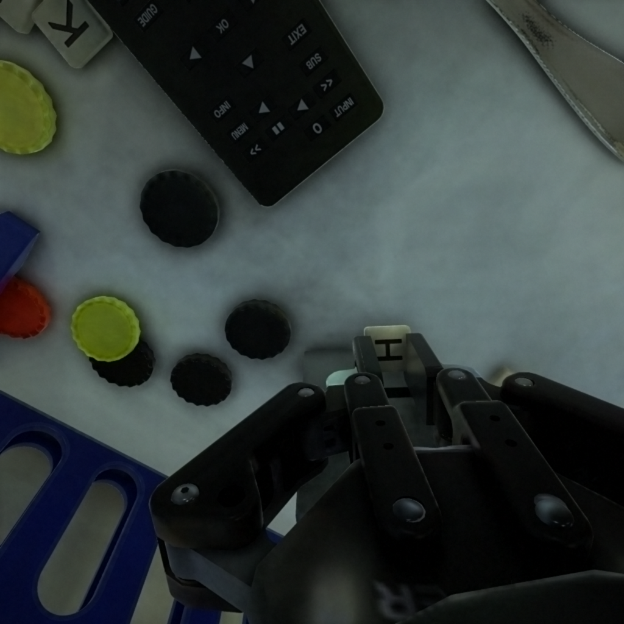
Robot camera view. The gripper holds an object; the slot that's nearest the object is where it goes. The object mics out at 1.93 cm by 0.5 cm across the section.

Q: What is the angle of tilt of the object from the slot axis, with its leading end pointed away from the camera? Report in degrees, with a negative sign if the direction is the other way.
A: -26

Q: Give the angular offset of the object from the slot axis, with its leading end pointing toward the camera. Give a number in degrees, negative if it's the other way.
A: +26

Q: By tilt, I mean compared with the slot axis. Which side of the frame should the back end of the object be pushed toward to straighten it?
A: Right

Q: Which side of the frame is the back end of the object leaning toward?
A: Left
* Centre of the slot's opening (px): (388, 392)
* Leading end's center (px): (388, 371)
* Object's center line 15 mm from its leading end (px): (387, 336)
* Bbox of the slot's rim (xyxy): [363, 387, 413, 398]
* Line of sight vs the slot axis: 50°
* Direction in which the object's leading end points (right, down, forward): [0.04, 1.00, 0.04]
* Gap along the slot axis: 12.0 mm
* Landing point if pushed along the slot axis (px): (387, 393)
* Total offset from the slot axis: 0.4 mm
